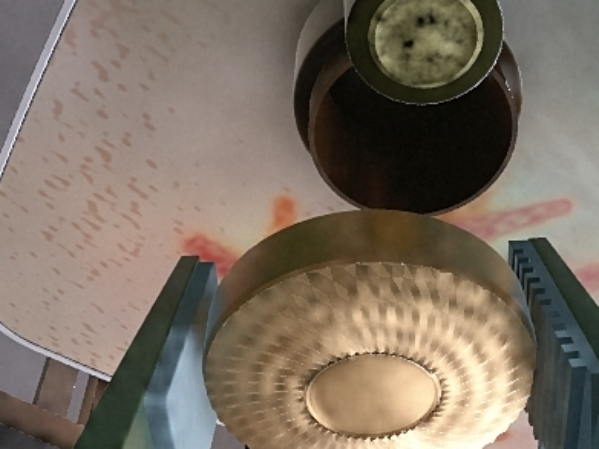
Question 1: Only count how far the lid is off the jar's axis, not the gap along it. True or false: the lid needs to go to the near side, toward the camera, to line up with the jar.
True
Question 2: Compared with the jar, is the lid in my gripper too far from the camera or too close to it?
It's too far from the camera.
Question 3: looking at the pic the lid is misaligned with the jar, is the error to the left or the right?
to the left
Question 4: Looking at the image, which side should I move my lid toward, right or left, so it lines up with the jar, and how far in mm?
Right, 13.0 mm
